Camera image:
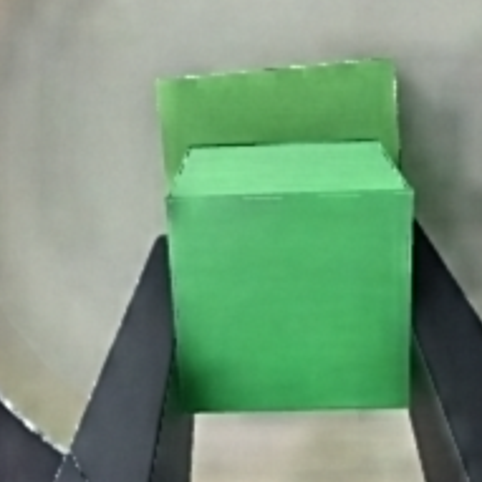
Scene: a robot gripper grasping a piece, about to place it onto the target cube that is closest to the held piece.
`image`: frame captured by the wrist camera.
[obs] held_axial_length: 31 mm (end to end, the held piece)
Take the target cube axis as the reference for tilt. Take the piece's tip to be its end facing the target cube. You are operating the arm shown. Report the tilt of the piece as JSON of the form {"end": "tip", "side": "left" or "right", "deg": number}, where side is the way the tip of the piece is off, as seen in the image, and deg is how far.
{"end": "tip", "side": "left", "deg": 2}
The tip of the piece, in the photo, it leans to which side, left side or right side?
left
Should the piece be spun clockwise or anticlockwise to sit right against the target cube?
anticlockwise
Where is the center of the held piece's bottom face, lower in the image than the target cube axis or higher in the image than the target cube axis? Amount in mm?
lower, 4.3 mm
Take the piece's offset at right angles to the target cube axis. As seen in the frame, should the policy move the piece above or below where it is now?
Above
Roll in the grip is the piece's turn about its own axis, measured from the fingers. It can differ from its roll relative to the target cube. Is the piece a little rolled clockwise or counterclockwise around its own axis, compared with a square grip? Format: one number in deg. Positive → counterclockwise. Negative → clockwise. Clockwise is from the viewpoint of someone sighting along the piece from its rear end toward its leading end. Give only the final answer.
-3
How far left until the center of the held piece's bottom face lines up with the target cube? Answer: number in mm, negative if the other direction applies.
+0.4
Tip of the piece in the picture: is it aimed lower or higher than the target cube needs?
higher
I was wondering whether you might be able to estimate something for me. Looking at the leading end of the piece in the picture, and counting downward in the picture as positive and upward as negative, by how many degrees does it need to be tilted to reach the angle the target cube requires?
+10°
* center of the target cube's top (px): (283, 187)
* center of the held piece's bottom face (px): (285, 230)
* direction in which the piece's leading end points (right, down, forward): [0.03, -0.27, 0.96]
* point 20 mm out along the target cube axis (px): (283, 197)
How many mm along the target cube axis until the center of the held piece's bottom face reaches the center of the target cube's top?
Unclear when looking along the axis: roughly 20 to 37 mm. A look from the side would help.
